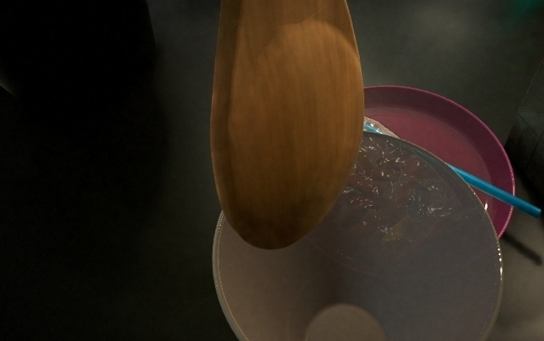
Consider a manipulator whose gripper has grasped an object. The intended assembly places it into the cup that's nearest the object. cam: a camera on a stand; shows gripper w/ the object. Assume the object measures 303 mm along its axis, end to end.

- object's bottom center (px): (299,232)
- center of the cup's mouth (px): (351,239)
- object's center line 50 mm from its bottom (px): (282,109)
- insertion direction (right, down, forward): [0.08, 0.59, 0.80]
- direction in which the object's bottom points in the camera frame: [0.09, 0.75, 0.66]
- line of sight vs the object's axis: 38°

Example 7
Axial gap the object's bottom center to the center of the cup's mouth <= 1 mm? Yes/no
no
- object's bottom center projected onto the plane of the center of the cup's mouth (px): (301,242)
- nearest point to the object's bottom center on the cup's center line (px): (352,229)

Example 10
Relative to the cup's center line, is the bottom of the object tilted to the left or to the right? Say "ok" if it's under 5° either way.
ok

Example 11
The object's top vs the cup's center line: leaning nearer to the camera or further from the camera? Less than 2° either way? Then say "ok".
further

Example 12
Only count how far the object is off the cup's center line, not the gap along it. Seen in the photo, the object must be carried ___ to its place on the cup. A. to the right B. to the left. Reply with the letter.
A

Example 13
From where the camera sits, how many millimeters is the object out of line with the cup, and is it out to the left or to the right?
17.3 mm, to the left
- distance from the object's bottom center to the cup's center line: 17.3 mm
